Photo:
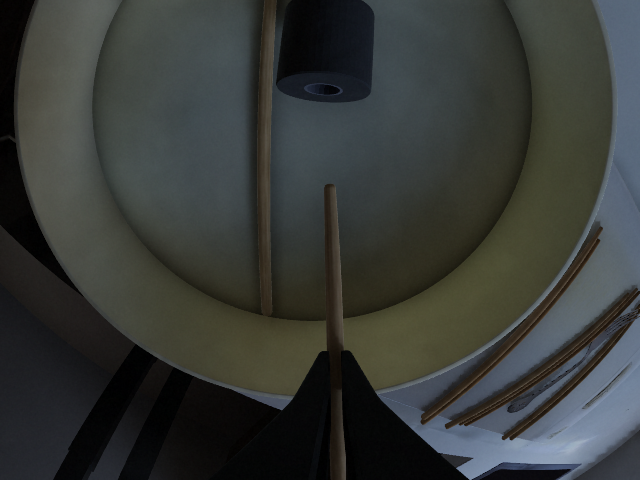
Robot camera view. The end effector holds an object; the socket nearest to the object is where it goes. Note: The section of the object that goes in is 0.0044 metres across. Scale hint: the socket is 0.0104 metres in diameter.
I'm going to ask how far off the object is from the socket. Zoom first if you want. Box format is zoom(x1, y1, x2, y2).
zoom(220, 40, 450, 270)
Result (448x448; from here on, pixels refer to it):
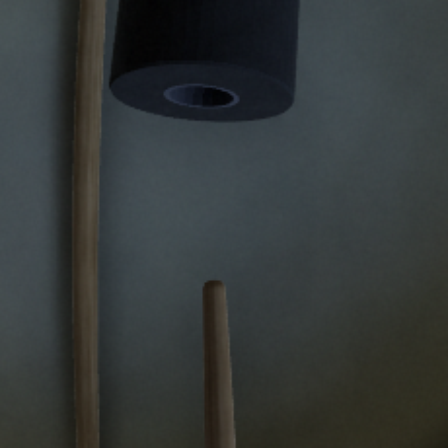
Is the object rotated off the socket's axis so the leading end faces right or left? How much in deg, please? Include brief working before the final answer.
Leading end at (213, 279)
20 mm back along its center line: (218, 402)
If it were straight, that would be at (203, 401)
The difference has a component of 14.4 px right
At about 6.09 px/mm, that's 14.4 / 6.09 = 2.4 mm
Its back end leans asin(2.4 / 20) = 7° that way, so its leading end points left
So: left, 7 degrees
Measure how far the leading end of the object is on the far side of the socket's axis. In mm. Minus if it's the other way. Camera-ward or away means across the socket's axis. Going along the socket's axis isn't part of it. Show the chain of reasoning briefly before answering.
Leading end at (213, 279), socket at (201, 96)
Gap along the axis ≈ 29.7 mm
Pushed straight in, it lands at (227, 103)
Its miss has a component of 4.3 px farther from the camera
Scale that way ≈ 1.85 px/mm
Offset = 4.3 / 1.85 = 2.3 mm
So: 2.3
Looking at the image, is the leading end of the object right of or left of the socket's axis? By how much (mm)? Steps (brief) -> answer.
Leading end at (213, 279), socket at (201, 96)
Gap along the axis ≈ 29.7 mm
Pushed straight in, it lands at (227, 103)
Its miss has a component of 26.3 px right
Scale that way ≈ 6.18 px/mm
Offset = 26.3 / 6.18 = 4.3 mm
So: right, 4.3 mm
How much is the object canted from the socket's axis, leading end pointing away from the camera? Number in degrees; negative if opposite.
3
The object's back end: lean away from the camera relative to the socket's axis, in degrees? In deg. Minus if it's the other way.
-3
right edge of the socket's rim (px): (234, 99)
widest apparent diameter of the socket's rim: 65 px
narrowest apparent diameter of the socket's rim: 20 px
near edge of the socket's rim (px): (201, 86)
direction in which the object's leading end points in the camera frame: [-0.04, -0.99, -0.12]
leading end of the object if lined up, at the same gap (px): (186, 277)
